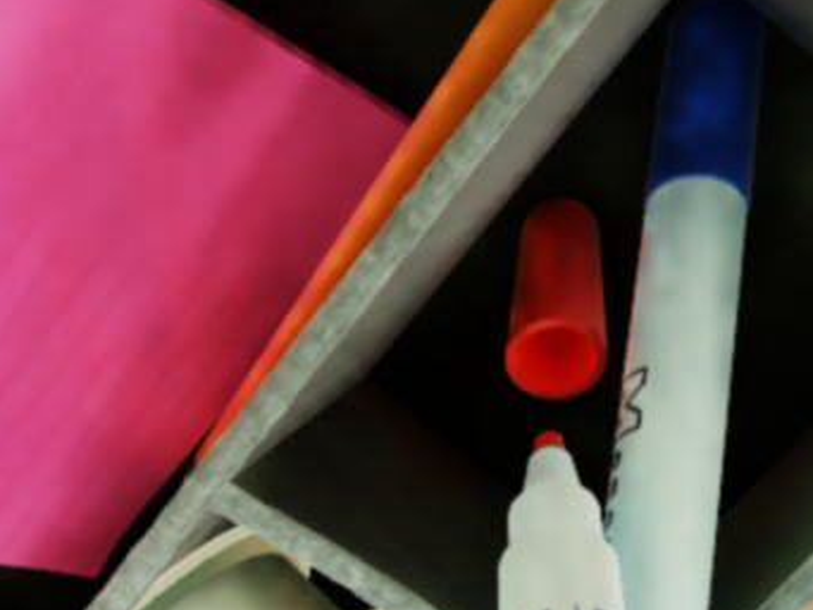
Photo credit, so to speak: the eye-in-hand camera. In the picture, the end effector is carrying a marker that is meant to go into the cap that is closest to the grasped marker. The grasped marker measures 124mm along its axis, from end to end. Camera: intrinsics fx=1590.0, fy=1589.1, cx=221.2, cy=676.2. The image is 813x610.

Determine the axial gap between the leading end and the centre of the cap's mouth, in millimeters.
23.0

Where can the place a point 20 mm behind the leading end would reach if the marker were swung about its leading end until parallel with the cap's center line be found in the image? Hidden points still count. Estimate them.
[544, 536]

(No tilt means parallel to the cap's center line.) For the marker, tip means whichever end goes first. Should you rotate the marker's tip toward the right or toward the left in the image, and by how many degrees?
Toward the right, 4°

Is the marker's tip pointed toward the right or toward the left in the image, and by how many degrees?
Toward the left, 4°

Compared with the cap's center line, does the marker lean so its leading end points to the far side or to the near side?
far side

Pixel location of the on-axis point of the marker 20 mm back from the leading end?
[554, 526]

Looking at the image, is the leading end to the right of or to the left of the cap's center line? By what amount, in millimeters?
0.6 mm left

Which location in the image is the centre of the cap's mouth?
[555, 360]

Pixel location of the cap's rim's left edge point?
[514, 360]

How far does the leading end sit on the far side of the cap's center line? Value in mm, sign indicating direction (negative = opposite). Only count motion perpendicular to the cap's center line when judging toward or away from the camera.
-3.5

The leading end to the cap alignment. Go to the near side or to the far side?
far side

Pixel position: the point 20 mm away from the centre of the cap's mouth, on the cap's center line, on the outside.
[552, 444]

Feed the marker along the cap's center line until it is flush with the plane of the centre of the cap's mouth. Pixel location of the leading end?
[552, 341]

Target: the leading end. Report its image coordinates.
[548, 439]
